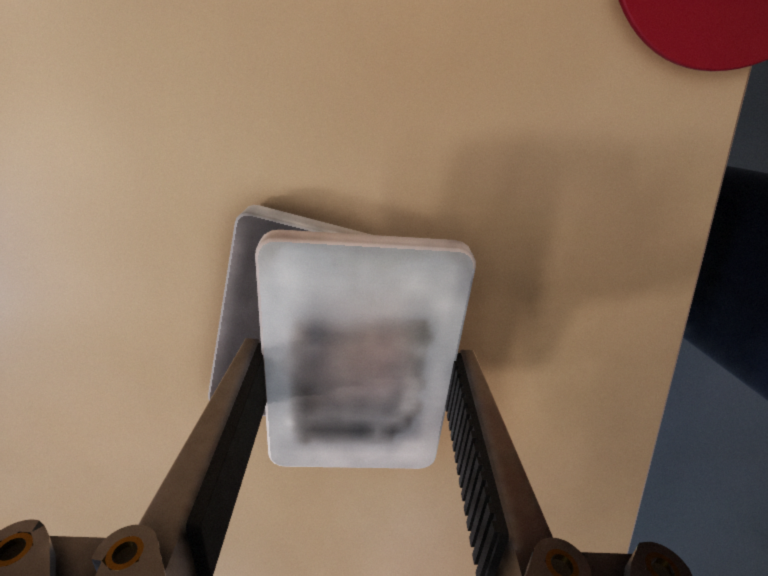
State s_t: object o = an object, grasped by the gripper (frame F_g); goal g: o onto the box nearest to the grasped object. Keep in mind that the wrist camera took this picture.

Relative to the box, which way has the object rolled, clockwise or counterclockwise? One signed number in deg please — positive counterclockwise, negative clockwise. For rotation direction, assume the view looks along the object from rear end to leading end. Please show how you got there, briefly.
Across its leading end, its midline runs from (268, 354) to (447, 360)
Matched to the box, that would run from (269, 339) to (443, 374)
So it's rolled about 11° counterclockwise
Final answer: 11
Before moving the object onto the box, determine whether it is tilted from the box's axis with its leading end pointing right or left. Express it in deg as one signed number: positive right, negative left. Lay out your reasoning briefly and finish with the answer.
Leading end at (359, 357)
10 mm back along its center line: (359, 377)
If it were straight, that would be at (359, 374)
The difference has a component of 0.8 px right
At about 3.1 px/mm, that's 0.8 / 3.1 = 0.3 mm
Its rear end leans asin(0.3 / 10) = 2° that way, so its leading end points left
Final answer: -2
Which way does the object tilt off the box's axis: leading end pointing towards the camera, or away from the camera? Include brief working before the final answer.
Leading end at (359, 357)
10 mm back along its center line: (359, 377)
If it were straight, that would be at (359, 374)
The difference has a component of 2.9 px away from the camera
At about 2.63 px/mm, that's 2.9 / 2.63 = 1.1 mm
Its rear end leans asin(1.1 / 10) = 6° that way, so its leading end points towards the camera
Final answer: Towards
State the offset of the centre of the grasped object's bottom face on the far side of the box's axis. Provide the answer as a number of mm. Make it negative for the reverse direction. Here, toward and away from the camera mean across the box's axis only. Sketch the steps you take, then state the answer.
Leading end at (359, 357), box at (297, 334)
Gap along the axis ≈ 24.3 mm
Pushed straight on, it lands at (360, 324)
Its miss has a component of 18.6 px towards the camera
Scale that way ≈ 2.24 px/mm
Offset = 18.6 / 2.24 = 8.3 mm
Final answer: -8.3
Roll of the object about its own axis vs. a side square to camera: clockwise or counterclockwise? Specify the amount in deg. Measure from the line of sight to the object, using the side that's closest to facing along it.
Clockwise, 3°
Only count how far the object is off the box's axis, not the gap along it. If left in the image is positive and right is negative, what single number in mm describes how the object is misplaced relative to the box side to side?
-23.7 mm
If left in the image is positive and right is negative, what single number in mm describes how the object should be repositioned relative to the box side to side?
+23.7 mm
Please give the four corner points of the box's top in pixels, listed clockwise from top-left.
(235, 207), (403, 251), (346, 433), (204, 406)
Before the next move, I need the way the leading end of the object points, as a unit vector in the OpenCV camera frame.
[-0.05, -0.50, 0.87]
